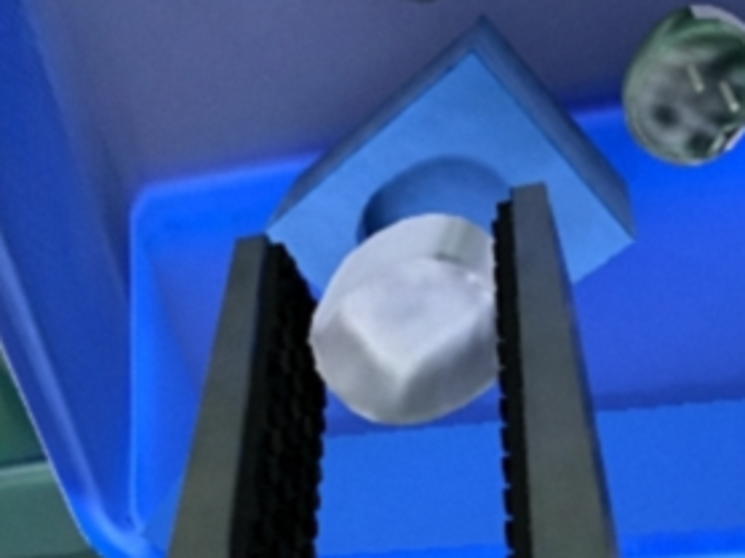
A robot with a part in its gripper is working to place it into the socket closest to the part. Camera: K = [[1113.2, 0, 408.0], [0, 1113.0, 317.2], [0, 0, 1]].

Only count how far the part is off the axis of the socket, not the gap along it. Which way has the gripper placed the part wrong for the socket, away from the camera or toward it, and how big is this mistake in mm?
Toward the camera, 4.6 mm.
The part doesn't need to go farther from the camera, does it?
Yes, it does.
